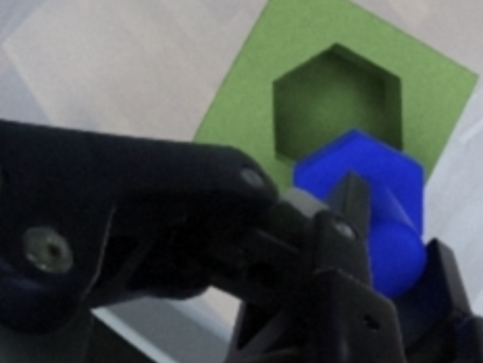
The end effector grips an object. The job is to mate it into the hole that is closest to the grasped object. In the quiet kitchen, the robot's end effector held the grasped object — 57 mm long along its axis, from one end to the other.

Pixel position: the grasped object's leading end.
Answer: (355, 196)

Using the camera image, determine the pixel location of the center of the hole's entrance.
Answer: (338, 117)

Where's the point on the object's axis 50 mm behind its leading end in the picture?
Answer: (380, 253)

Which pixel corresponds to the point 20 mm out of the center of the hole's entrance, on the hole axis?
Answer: (347, 120)

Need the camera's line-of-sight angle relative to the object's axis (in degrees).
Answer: 19°

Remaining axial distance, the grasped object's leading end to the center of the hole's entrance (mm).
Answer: Hard to tell from nearly end-on: about 0 to 16 mm. A look from the side would help.

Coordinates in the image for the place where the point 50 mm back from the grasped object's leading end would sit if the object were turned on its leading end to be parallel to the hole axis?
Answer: (388, 232)

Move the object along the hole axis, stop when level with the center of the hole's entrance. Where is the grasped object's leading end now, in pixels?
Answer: (353, 193)

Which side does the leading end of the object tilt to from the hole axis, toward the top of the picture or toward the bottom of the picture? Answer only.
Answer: Up

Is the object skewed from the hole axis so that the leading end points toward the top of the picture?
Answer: Yes

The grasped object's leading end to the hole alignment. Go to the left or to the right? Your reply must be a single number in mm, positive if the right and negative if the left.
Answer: -5.3

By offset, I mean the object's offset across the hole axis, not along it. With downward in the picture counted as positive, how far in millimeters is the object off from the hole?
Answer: +27.8 mm

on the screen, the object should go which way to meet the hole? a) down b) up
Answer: b

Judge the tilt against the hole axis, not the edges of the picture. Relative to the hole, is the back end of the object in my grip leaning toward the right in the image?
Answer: No
